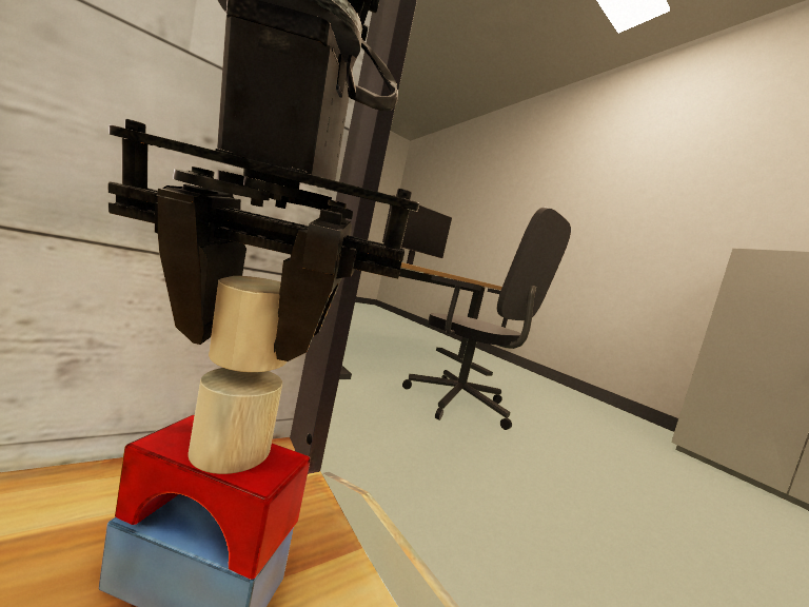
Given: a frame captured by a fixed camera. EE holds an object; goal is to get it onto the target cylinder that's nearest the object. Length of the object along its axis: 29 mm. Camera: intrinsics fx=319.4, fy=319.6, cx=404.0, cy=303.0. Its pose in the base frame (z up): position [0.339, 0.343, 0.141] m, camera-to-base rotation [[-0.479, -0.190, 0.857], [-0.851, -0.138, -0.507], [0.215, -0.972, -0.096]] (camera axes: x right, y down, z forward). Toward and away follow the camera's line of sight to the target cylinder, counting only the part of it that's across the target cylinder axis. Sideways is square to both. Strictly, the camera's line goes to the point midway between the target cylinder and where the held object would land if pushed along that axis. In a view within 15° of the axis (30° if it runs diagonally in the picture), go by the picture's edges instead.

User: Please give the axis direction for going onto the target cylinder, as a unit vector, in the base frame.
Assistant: [0.00, 0.00, -1.00]
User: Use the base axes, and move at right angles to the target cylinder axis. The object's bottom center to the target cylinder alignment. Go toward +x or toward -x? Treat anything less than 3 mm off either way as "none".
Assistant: -x
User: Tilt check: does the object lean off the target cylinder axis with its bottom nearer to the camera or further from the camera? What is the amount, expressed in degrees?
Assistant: 5° further
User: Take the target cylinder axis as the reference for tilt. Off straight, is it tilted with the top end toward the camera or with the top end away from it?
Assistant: Top toward
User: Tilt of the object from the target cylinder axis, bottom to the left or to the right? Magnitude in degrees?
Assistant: 1° right
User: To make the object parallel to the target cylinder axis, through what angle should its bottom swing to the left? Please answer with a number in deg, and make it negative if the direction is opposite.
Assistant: 1
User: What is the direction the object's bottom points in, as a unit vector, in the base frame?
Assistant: [0.08, -0.03, -1.00]
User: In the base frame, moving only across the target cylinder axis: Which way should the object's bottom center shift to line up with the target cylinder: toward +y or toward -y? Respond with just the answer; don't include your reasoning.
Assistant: +y
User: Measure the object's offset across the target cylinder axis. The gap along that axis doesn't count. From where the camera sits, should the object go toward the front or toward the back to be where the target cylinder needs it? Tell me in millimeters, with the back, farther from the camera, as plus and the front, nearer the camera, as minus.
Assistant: -4.9 mm
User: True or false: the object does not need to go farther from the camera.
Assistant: True
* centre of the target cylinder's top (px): (244,379)
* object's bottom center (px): (250,356)
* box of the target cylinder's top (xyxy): [201, 365, 282, 395]
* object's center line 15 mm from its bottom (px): (256,320)
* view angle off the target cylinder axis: 68°
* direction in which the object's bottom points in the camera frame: [-0.23, 0.96, 0.18]
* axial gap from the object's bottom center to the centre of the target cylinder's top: 7.3 mm
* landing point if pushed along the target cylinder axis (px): (247,374)
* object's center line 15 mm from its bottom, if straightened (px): (256,320)
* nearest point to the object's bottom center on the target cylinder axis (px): (247,360)
